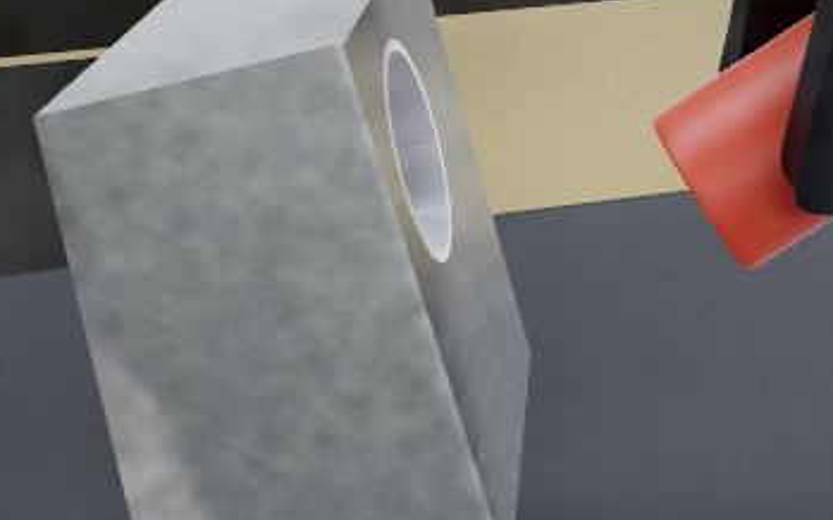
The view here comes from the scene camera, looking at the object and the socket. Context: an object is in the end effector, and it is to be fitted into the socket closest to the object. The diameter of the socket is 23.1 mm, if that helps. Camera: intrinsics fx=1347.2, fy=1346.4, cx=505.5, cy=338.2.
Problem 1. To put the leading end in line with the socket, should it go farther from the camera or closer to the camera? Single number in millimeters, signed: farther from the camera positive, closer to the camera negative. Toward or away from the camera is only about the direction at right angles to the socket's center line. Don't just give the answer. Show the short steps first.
Leading end at (699, 195), socket at (419, 151)
Gap along the axis ≈ 29.9 mm
Pushed straight in, it lands at (428, 252)
Its miss has a component of 13.2 px closer to the camera
Scale that way ≈ 1.87 px/mm
Offset = 13.2 / 1.87 = 7.1 mm
=> 7.1
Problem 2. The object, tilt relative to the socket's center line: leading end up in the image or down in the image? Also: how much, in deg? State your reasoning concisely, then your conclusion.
Leading end at (699, 195)
10 mm back along its center line: (781, 143)
If it were straight, that would be at (794, 175)
The difference has a component of 34.6 px up in the image
At about 9.62 px/mm, that's 34.6 / 9.62 = 3.6 mm
Its tail end leans asin(3.6 / 10) = 21° that way, so its leading end points down in the image
=> 21 degrees down
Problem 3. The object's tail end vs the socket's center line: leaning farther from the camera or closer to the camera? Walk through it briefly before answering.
If it were straight, the object would be seen about 89° from end-on
It's seen about 87° from end-on
Its tail end leans 89 - 87 = 2° closer to the camera, so its leading end points farther from the camera
=> Closer
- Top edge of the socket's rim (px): (397, 50)
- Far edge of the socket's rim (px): (439, 150)
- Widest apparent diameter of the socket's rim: 206 px
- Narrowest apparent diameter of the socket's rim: 42 px
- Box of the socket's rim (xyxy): [387, 50, 448, 251]
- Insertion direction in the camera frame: [-0.97, 0.19, 0.17]
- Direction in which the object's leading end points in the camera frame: [-0.82, 0.52, 0.23]
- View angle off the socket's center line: 78 degrees
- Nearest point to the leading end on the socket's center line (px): (679, 93)
